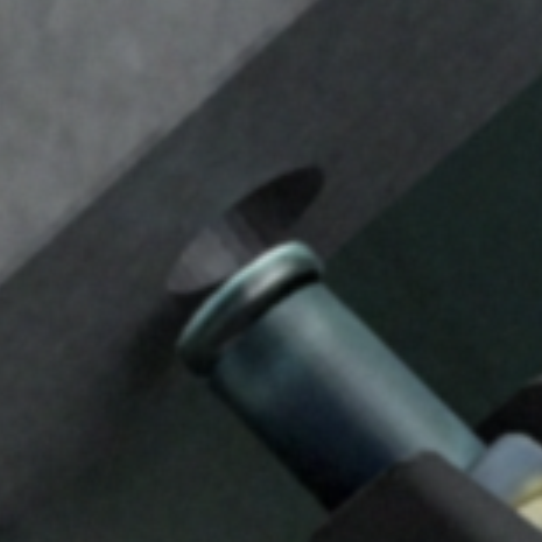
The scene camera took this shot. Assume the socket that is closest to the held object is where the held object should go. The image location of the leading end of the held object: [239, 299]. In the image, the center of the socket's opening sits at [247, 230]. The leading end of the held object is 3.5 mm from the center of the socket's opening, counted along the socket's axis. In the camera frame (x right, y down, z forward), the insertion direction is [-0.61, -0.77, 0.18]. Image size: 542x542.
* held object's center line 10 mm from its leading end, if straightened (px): [311, 392]
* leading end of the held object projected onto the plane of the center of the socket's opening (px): [214, 267]

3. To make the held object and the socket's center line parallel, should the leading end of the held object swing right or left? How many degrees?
5 degrees right

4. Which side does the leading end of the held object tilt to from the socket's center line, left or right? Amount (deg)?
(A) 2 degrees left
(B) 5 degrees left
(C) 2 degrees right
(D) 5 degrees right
B

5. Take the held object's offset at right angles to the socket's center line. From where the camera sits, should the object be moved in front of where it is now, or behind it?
in front

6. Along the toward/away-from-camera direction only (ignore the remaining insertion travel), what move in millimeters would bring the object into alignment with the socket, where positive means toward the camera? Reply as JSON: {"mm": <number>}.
{"mm": 2.8}
